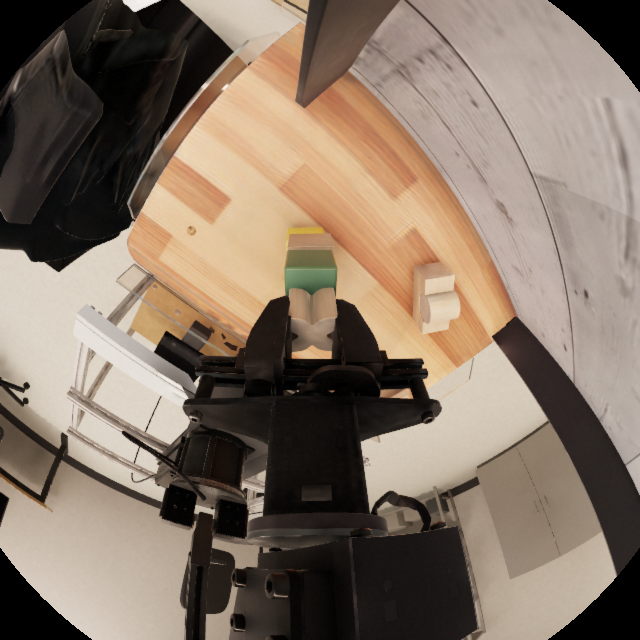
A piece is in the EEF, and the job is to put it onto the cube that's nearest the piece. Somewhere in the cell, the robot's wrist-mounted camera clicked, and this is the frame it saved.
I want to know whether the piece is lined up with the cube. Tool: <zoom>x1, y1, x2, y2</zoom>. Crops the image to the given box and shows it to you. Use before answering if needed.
<zoom>230, 220, 360, 350</zoom>
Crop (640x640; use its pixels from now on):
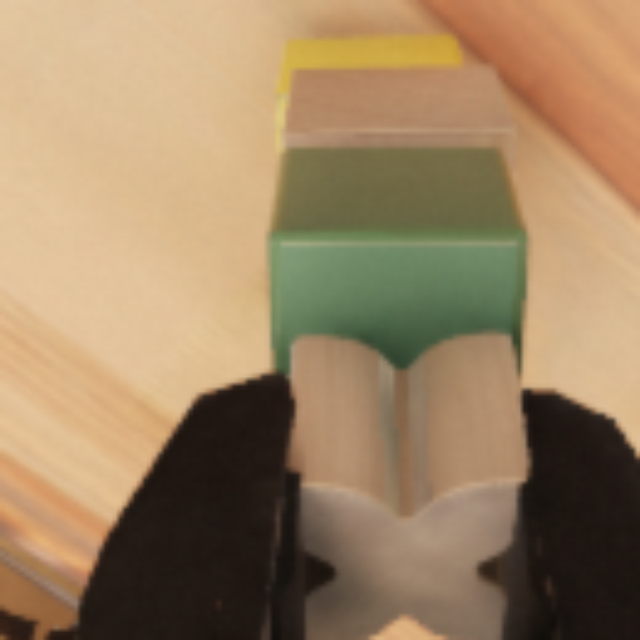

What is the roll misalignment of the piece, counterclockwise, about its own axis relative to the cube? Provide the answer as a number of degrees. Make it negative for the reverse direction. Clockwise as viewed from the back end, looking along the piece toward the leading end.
+1

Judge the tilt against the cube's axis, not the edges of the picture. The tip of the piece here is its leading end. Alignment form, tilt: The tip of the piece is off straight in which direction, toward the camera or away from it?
The tip is off straight by 8° toward the camera.

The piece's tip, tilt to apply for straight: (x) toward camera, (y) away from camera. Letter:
y

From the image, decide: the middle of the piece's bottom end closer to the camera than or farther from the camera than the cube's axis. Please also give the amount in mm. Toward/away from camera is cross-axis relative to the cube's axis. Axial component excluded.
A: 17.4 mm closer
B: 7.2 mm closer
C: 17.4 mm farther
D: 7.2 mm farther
D

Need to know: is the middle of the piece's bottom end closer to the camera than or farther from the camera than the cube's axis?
farther
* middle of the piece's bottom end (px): (400, 416)
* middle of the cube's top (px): (397, 350)
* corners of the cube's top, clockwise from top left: (265, 234), (531, 232), (517, 456), (276, 459)
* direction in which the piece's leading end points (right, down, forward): [-0.04, -0.68, 0.73]
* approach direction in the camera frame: [-0.06, -0.58, 0.82]
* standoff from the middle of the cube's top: 2.5 mm
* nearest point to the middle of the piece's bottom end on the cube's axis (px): (398, 361)
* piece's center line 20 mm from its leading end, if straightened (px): (406, 520)
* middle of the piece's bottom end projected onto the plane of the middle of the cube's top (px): (399, 405)
